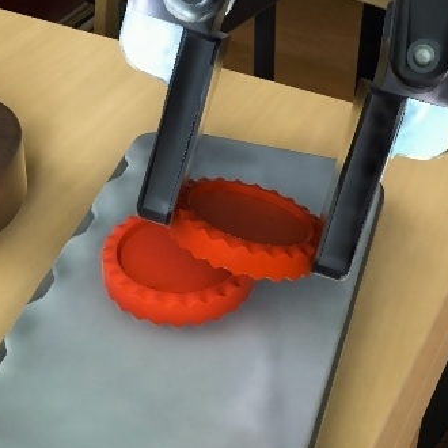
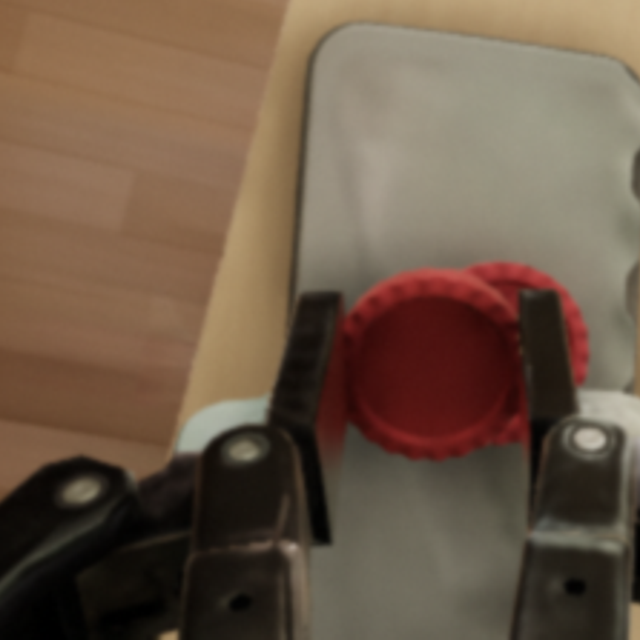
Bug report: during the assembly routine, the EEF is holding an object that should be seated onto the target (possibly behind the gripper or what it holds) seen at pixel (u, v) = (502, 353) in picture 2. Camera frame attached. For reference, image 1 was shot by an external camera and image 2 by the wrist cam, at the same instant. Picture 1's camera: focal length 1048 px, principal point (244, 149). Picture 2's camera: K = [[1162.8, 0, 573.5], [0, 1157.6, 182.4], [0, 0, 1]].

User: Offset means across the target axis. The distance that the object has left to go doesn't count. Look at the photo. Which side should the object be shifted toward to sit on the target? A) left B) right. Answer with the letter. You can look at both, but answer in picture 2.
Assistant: B
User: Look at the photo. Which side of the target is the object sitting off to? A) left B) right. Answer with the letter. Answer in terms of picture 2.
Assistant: A
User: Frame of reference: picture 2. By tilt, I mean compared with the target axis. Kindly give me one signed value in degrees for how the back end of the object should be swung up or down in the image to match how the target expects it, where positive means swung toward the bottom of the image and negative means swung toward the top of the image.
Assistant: -15°
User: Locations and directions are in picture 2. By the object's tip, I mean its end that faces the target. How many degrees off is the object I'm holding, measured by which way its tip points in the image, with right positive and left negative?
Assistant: 11°
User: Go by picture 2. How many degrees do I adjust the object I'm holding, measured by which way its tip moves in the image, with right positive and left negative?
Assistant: -11°
